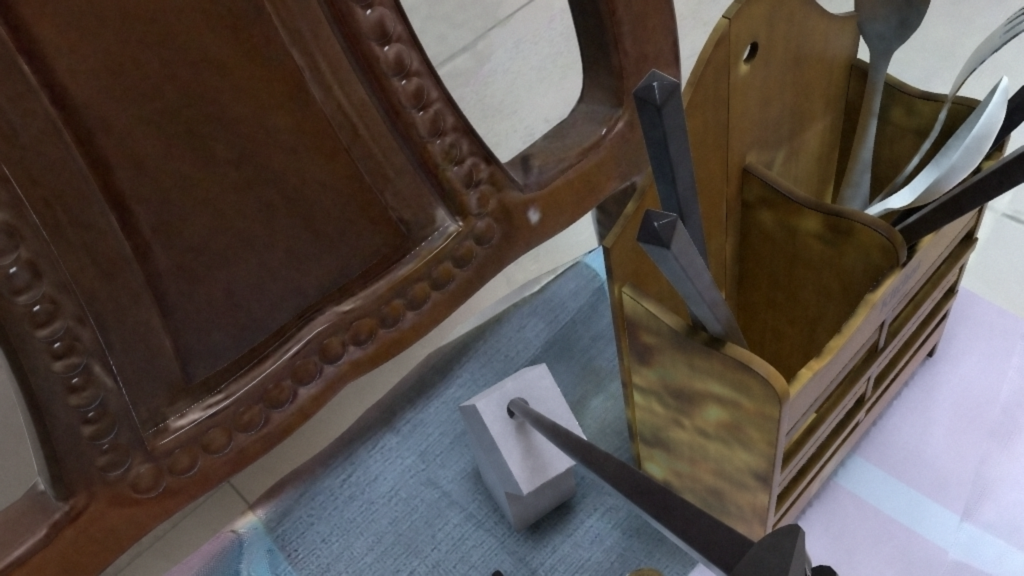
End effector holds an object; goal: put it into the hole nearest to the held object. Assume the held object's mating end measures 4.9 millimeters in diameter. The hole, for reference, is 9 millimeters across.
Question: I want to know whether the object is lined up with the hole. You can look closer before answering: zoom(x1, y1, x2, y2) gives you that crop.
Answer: zoom(460, 360, 560, 460)
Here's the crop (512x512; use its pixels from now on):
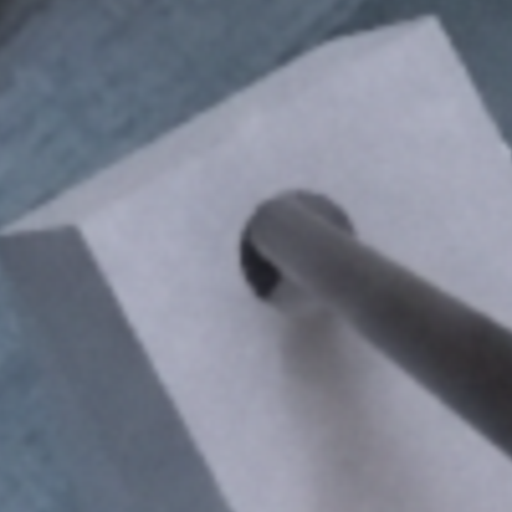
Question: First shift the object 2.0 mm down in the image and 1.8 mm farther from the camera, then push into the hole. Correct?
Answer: Not yet. Swing the object's tail end 8° up in the image and 6° farther from the camera, pivoting on its leading end. Then make that move, and slide it straight in.
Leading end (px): [276, 227]
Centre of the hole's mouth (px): [299, 252]
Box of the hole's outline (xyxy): [239, 189, 359, 314]
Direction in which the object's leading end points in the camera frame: [-0.17, 0.01, 0.98]
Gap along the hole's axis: 0.9 mm
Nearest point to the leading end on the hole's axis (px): [302, 251]
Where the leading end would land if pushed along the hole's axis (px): [273, 227]
